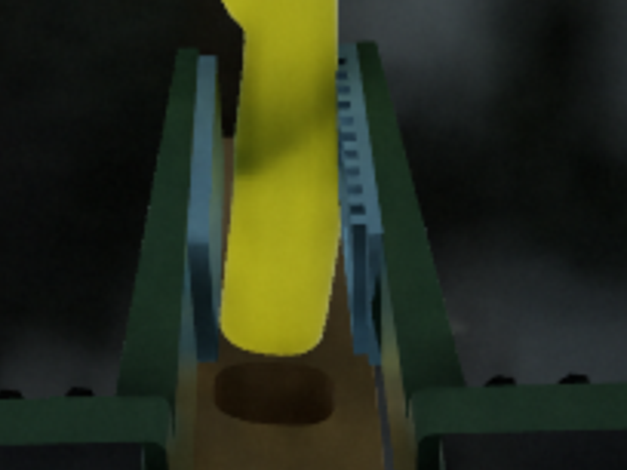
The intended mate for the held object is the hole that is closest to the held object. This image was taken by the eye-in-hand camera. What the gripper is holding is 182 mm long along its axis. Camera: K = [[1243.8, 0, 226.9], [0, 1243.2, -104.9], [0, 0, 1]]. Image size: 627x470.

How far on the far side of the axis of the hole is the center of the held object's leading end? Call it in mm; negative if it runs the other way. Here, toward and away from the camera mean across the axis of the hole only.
1.6

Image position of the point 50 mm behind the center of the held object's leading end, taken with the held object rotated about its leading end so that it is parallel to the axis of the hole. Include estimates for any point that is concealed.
(283, 137)

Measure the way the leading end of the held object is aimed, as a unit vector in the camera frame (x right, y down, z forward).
[-0.01, 0.88, 0.47]

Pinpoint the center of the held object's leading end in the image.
(274, 345)

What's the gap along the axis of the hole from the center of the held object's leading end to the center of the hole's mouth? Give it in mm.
11.1 mm

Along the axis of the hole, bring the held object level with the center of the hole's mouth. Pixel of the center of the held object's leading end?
(272, 386)

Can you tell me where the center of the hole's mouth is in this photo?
(274, 392)
